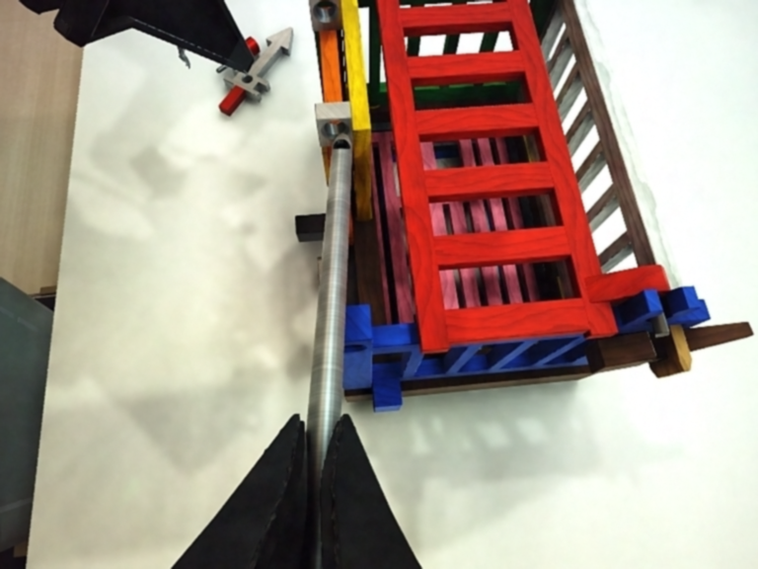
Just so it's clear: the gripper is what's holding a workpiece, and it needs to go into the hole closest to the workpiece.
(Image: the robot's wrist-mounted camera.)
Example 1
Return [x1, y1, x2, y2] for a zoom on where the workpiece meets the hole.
[260, 100, 380, 220]
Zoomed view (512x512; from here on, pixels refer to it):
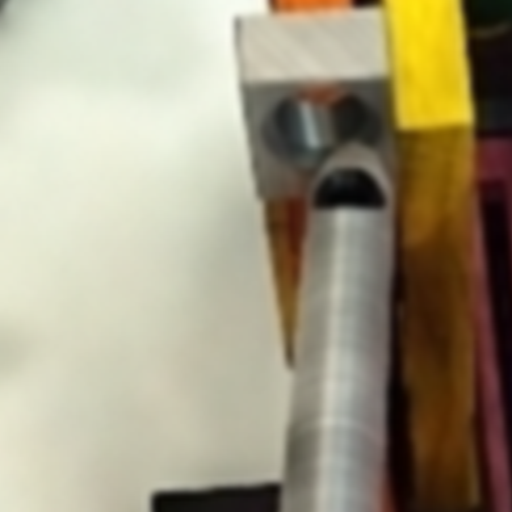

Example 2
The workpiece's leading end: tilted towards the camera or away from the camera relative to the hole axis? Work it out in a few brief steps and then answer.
If it were straight, the workpiece would be seen about 53° from end-on
It's seen about 33° from end-on
Its rear end leans 53 - 33 = 20° towards the camera, so its leading end points away from the camera
Final answer: away

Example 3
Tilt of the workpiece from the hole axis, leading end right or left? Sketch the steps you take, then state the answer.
Leading end at [354, 162]
30 mm back along its center line: [341, 363]
If it were straight, that would be at [377, 443]
The difference has a component of 30.3 px left
At about 11.6 px/mm, that's 30.3 / 11.6 = 2.6 mm
Its rear end leans asin(2.6 / 30) = 5° that way, so its leading end points right
Final answer: right

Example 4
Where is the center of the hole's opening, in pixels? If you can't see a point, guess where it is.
[321, 128]

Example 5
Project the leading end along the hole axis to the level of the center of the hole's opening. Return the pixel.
[351, 127]
